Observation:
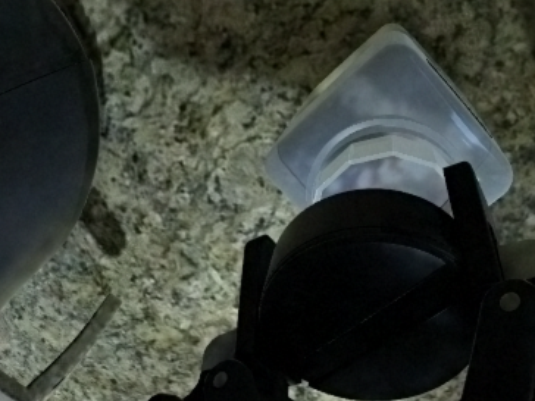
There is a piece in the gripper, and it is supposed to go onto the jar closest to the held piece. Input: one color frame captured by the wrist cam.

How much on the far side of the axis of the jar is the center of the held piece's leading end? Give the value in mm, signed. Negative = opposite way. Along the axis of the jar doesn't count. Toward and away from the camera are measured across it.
5

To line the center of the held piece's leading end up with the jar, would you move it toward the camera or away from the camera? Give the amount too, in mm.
5 mm toward

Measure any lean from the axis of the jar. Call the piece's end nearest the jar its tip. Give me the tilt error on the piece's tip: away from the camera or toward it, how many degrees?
Toward the camera, 7°

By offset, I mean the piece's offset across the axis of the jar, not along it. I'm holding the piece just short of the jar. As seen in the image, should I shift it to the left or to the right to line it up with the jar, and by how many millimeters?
To the right, 4 mm

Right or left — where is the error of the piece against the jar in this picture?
Left

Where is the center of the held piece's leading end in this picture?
(374,277)

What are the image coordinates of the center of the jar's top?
(389,230)

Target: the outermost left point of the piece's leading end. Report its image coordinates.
(272,275)

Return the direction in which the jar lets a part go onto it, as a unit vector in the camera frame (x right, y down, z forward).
[0.14, -0.51, 0.85]

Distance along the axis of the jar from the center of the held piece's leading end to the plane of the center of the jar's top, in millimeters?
17 mm

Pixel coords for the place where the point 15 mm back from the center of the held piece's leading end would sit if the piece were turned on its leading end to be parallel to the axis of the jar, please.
(371,311)

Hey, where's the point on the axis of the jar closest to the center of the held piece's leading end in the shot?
(389,262)

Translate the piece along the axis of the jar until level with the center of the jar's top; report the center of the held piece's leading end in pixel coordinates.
(375,245)
